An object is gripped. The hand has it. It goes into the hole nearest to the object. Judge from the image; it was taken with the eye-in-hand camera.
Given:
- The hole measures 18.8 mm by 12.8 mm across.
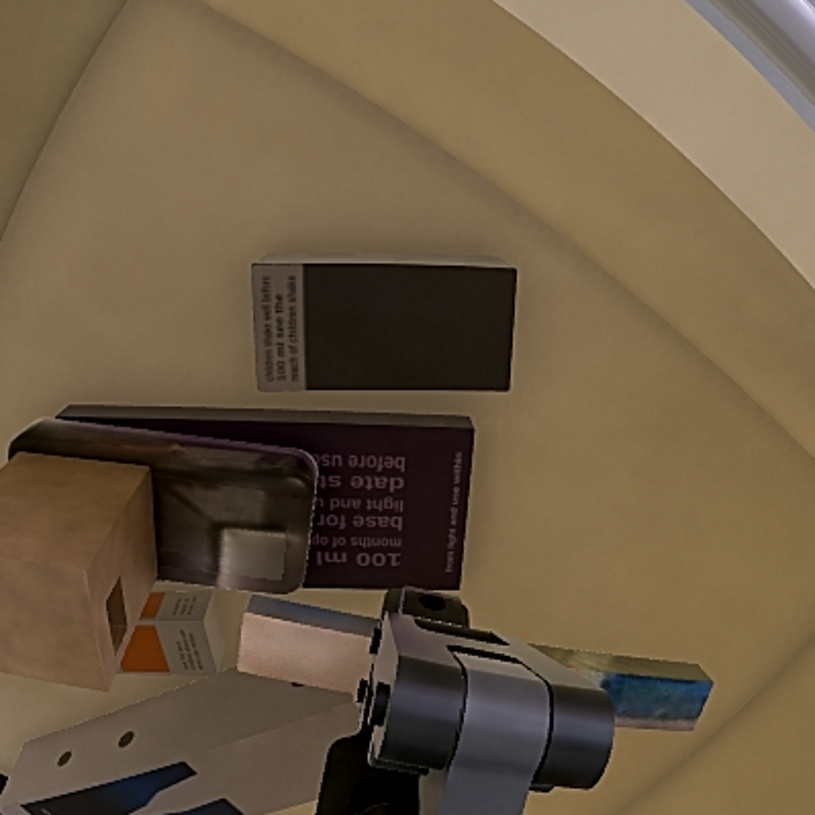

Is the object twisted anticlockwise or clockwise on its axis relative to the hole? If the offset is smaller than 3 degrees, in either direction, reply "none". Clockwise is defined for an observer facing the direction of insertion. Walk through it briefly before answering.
Across its leading end, its midline runs from (240, 660) to (248, 601)
Matched to the hole, that would run from (241, 656) to (246, 605)
So it's rolled about 12° clockwise
=> Clockwise

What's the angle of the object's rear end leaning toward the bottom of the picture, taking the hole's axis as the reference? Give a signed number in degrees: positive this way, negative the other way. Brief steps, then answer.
Leading end at (243, 631)
50 mm back along its center line: (428, 667)
If it were straight, that would be at (431, 645)
The difference has a component of 21.4 px toward the bottom of the picture
At about 3.69 px/mm, that's 21.4 / 3.69 = 5.8 mm
Its rear end leans asin(5.8 / 50) = 7° that way, so its leading end points toward the top of the picture
=> 7

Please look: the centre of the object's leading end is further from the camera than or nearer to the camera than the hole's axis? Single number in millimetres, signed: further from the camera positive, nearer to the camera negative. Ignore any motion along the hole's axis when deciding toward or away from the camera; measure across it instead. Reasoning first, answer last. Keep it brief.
Leading end at (243, 631), hole at (117, 616)
Gap along the axis ≈ 35.6 mm
Pushed straight in, it lands at (116, 616)
Its miss has a component of 0.3 px nearer to the camera
Scale that way ≈ 1.13 px/mm
Offset = 0.3 / 1.13 = 0.3 mm
=> -0.3

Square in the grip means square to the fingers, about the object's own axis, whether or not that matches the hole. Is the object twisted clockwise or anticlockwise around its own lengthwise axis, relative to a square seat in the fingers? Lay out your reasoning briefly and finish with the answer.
Across its leading end, its midline runs from (240, 660) to (248, 601)
Square in the fingers, that would run from (241, 657) to (246, 604)
So it's rolled about 10° clockwise
=> Clockwise

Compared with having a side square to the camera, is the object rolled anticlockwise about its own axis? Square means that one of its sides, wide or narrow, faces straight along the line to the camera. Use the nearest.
Yes

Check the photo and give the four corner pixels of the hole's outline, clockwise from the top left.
(120, 574), (127, 627), (115, 657), (105, 603)

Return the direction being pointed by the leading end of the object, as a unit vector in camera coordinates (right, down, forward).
[-0.97, -0.21, -0.14]
